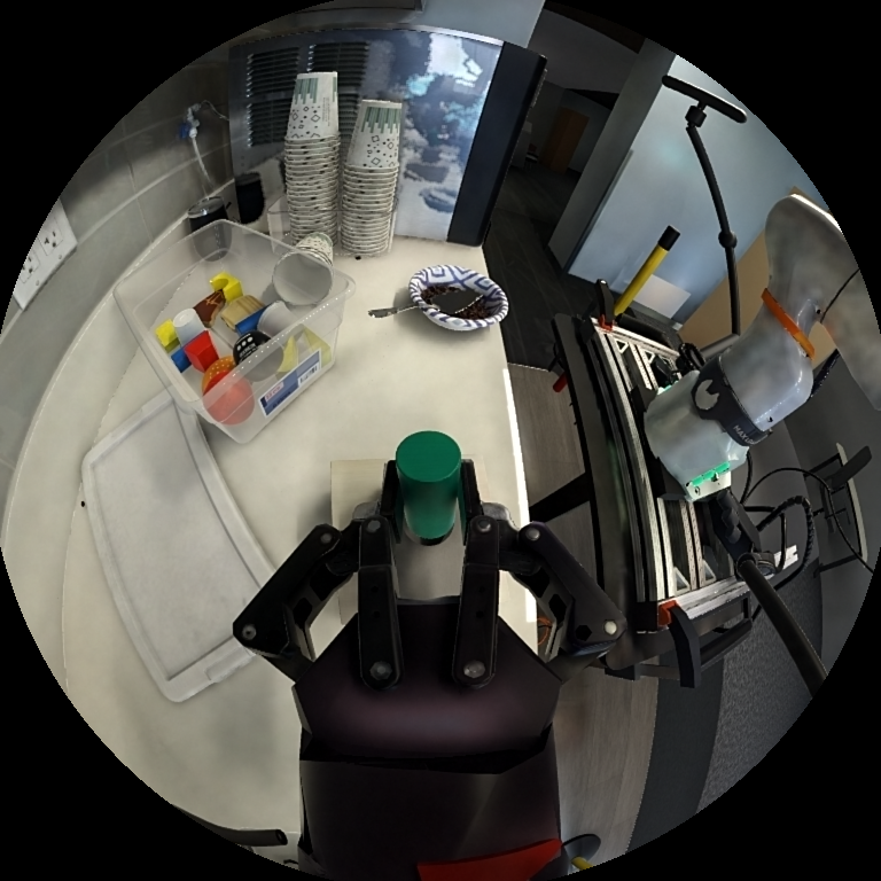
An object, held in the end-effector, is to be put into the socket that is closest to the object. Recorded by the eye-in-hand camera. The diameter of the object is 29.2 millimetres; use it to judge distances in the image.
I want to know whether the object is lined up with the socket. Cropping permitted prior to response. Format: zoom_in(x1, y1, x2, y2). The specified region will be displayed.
zoom_in(350, 440, 480, 570)
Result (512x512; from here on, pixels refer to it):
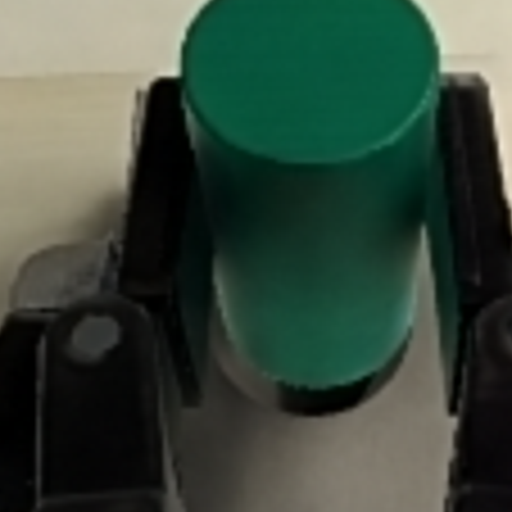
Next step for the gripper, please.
Tilt the object's back end 10° to the right and 13° toward the bottom of the picture, pivoting on its bottom. Then slide it straight in.
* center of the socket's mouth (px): [309, 312]
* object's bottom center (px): [317, 301]
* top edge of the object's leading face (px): [319, 218]
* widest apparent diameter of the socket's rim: 211 px
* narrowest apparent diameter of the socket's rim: 200 px
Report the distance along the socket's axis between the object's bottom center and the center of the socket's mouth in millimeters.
Can't tell exactly from this far: about 0 to 14 mm. A closer look would settle it.
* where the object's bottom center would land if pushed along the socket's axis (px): [309, 312]
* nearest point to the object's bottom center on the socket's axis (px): [318, 301]
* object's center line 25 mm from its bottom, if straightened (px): [349, 259]
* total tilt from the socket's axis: 17°
